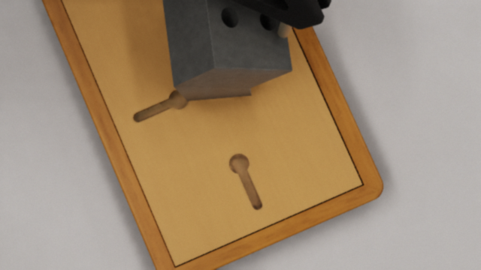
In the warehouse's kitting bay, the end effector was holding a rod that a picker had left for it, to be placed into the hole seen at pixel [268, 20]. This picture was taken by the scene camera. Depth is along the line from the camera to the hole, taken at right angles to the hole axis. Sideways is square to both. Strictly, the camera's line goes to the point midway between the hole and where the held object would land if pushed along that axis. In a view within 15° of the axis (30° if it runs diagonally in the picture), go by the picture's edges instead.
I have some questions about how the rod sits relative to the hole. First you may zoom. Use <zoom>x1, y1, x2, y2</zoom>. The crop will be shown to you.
<zoom>220, 0, 320, 100</zoom>
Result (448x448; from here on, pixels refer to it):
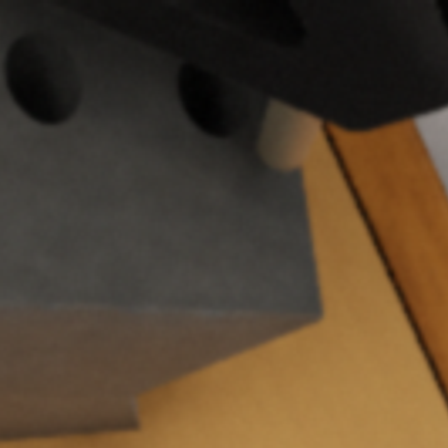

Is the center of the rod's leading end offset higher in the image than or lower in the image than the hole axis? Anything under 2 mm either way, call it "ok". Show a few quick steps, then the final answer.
Leading end at (281, 150), hole at (214, 93)
Gap along the axis ≈ 3.6 mm
Pushed straight in, it lands at (258, 160)
Its miss has a component of 79.6 px down in the image
Scale that way ≈ 10.1 px/mm
Offset = 79.6 / 10.1 = 7.9 mm
=> Lower

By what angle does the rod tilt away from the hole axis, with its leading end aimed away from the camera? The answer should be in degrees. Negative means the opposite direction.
18

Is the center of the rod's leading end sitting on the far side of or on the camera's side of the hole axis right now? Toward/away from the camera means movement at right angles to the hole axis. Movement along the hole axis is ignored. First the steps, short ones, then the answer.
Leading end at (281, 150), hole at (214, 93)
Gap along the axis ≈ 3.6 mm
Pushed straight in, it lands at (258, 160)
Its miss has a component of 12.1 px away from the camera
Scale that way ≈ 7.29 px/mm
Offset = 12.1 / 7.29 = 1.7 mm
=> Far side
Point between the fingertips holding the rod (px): (430, 72)
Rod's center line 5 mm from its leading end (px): (291, 123)
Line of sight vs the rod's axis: 34 degrees
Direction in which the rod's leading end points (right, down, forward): [-0.16, 0.43, 0.89]
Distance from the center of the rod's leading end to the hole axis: 8.1 mm
